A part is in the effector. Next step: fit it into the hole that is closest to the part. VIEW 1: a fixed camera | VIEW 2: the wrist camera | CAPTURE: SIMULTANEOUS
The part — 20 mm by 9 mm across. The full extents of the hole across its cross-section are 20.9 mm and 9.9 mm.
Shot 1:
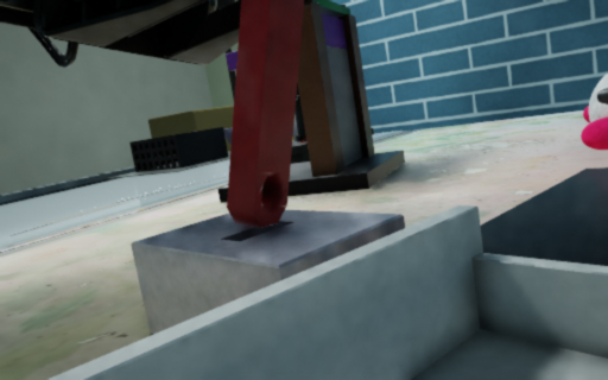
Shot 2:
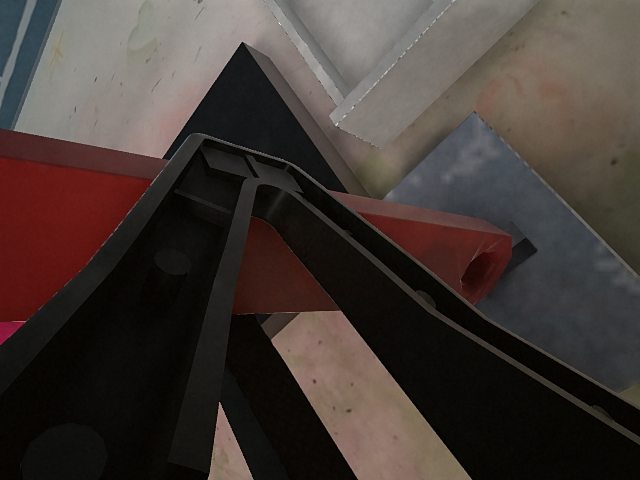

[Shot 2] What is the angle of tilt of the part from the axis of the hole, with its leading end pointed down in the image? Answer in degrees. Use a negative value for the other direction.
-2.2
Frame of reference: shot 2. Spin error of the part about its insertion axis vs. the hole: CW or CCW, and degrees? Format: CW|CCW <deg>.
CCW 20.0
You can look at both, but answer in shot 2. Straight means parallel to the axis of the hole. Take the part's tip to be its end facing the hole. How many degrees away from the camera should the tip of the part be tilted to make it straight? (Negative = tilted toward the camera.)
14.1°
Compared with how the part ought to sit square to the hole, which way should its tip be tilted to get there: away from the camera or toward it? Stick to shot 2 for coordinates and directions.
Away from the camera
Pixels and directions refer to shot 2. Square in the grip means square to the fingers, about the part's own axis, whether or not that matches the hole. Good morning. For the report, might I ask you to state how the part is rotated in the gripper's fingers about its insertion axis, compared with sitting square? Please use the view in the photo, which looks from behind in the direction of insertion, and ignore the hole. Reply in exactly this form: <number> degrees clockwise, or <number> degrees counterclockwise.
14.5 degrees counterclockwise
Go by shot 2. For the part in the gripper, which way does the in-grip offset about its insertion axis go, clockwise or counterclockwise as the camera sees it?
counterclockwise
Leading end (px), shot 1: (256, 223)
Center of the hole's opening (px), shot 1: (258, 230)
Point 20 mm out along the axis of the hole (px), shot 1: (246, 163)
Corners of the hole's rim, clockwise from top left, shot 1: (219, 239), (273, 220), (294, 222), (240, 241)
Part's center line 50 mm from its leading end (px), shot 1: (270, 51)
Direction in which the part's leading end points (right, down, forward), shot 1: [-0.09, 0.99, 0.12]
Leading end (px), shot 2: (488, 263)
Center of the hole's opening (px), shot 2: (490, 261)
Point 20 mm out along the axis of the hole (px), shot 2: (463, 257)
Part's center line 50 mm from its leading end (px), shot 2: (339, 252)
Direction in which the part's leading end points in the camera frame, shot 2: [0.78, 0.07, 0.62]
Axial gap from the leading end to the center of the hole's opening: 2.0 mm
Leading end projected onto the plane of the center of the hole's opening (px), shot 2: (490, 264)
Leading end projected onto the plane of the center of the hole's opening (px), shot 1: (258, 229)
